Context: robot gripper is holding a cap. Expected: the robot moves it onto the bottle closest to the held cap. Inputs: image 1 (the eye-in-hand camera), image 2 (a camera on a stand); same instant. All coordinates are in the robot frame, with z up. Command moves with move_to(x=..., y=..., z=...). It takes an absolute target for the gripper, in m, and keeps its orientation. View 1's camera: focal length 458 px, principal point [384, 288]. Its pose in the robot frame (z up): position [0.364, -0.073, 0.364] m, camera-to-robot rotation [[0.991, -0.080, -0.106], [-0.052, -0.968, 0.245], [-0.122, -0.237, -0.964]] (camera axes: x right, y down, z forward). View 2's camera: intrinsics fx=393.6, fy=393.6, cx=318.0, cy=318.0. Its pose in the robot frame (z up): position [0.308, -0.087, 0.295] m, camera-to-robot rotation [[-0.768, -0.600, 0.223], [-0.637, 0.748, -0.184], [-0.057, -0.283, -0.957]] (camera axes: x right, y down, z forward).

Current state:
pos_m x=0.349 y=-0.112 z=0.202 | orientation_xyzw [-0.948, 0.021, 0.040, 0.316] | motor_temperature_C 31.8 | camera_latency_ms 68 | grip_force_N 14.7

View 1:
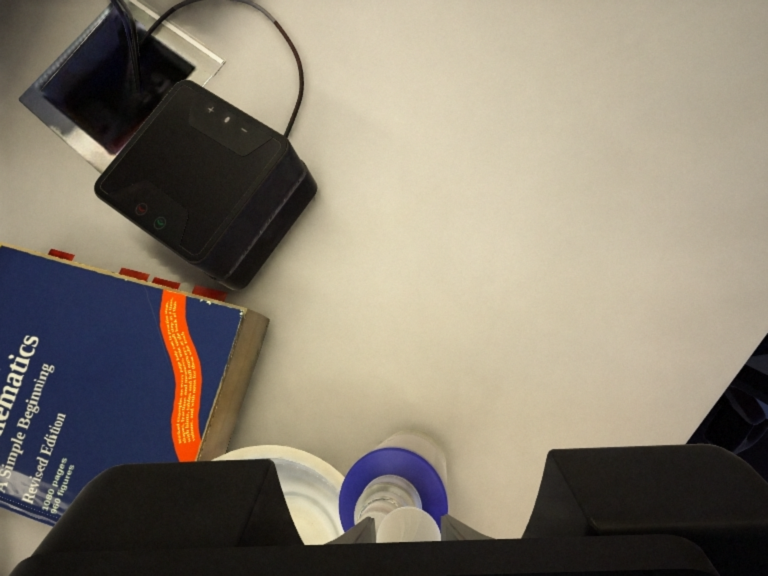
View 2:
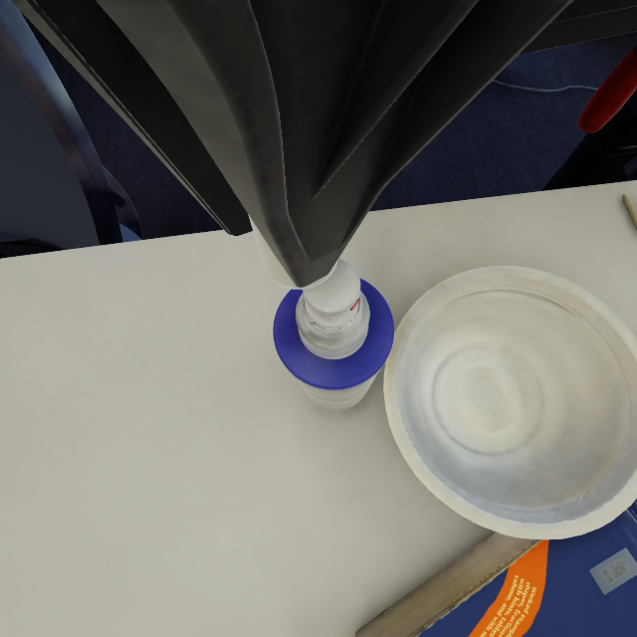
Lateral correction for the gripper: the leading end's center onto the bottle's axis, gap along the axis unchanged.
move_to(x=0.337, y=-0.112, z=0.202)

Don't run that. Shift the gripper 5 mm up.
move_to(x=0.349, y=-0.112, z=0.207)
